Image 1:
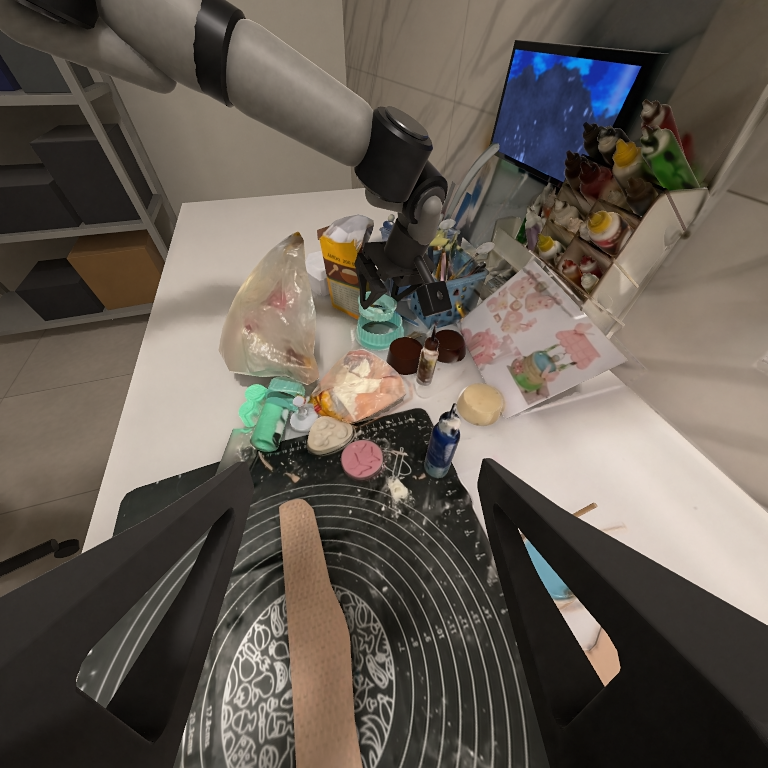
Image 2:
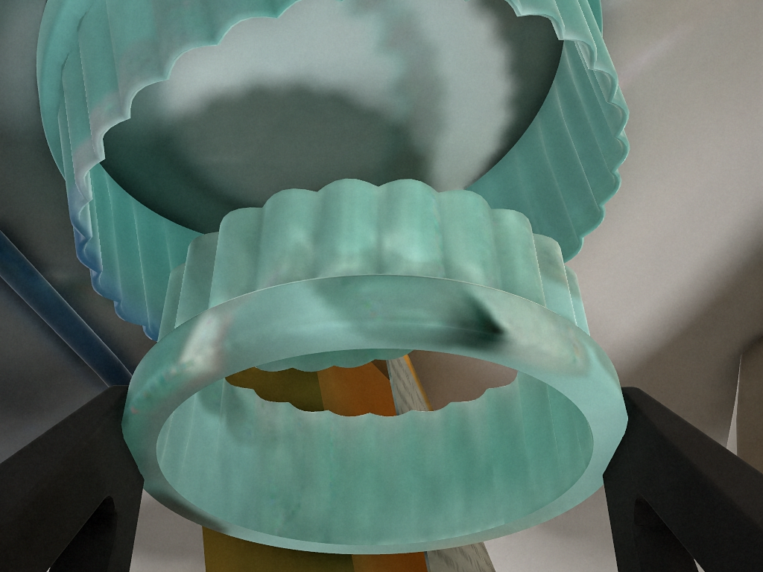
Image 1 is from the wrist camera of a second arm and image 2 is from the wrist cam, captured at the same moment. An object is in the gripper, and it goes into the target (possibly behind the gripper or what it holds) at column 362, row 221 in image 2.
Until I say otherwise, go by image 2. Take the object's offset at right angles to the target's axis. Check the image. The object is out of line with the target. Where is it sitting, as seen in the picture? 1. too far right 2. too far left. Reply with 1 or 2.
2

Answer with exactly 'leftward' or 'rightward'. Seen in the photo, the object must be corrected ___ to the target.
rightward

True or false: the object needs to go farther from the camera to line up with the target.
False

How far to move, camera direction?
12.1 mm toward the camera.

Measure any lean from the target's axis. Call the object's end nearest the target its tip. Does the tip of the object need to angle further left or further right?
Further left
